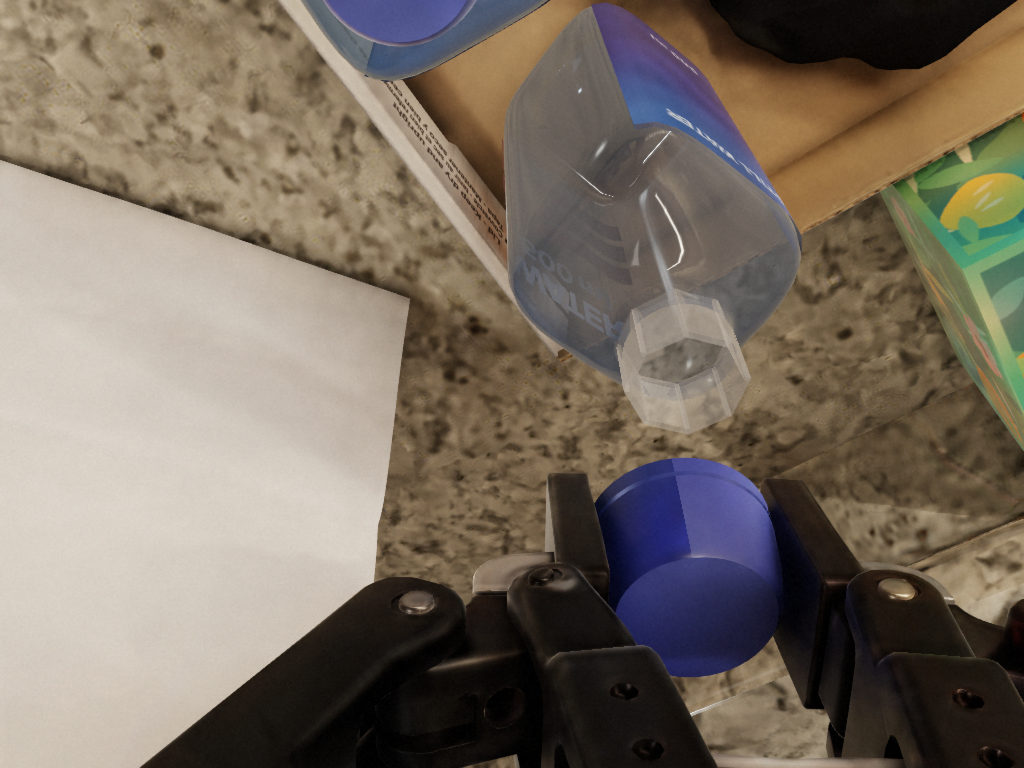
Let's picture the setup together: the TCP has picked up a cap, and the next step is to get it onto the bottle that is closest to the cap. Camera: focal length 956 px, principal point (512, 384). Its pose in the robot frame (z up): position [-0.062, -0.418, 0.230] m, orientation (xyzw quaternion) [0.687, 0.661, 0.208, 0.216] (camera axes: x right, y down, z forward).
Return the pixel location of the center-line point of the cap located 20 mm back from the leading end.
(694, 612)

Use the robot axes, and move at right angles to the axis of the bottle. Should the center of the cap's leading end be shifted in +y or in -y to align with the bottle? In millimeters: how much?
+y, 8.1 mm

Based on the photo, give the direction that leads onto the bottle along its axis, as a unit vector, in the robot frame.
[0.00, 0.00, -1.00]

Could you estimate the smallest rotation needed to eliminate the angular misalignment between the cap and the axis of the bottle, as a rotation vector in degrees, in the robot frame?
[0, 4, 0]

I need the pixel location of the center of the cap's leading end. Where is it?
(676, 529)

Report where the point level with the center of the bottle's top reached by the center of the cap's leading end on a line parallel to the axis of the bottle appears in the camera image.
(647, 388)

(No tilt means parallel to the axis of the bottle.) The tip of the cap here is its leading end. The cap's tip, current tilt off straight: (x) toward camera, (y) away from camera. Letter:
y

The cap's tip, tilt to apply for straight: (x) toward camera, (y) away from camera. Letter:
x

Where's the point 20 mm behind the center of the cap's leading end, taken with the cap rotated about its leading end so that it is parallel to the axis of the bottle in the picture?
(694, 619)

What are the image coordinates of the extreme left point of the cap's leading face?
(586, 548)

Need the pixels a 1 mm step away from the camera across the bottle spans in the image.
3.9

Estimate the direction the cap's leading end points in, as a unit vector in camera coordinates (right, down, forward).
[0.01, -0.51, 0.86]

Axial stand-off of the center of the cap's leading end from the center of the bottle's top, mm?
42.1 mm

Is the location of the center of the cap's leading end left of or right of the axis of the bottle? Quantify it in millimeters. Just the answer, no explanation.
Left, 8.1 mm

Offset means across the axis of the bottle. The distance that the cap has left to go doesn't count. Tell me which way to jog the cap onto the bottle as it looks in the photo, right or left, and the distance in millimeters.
Right, 8.1 millimeters
